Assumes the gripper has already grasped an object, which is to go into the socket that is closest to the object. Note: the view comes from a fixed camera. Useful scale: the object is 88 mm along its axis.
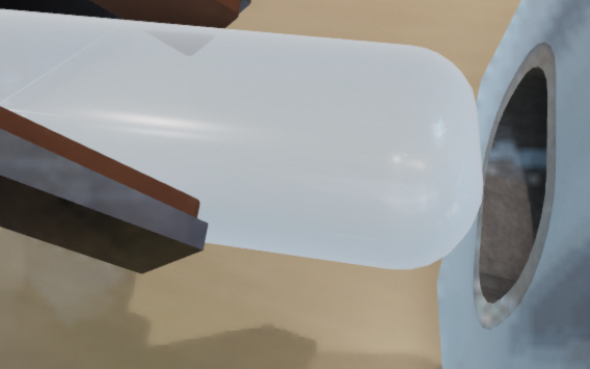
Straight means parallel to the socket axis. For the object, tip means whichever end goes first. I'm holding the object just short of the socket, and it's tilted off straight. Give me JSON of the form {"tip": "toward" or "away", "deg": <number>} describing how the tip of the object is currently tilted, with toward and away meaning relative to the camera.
{"tip": "away", "deg": 4}
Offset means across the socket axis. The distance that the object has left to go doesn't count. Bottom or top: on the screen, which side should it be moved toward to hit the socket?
bottom
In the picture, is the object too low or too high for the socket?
It's too high in the picture.
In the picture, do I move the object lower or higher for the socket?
Move it lower in the picture.
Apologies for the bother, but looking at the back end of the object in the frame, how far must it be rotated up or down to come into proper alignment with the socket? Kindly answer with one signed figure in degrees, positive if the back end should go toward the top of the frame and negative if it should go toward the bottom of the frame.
+6°
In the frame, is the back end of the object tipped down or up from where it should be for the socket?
down
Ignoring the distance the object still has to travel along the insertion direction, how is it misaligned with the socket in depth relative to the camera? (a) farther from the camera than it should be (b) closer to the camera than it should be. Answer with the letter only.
b
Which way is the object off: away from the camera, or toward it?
toward
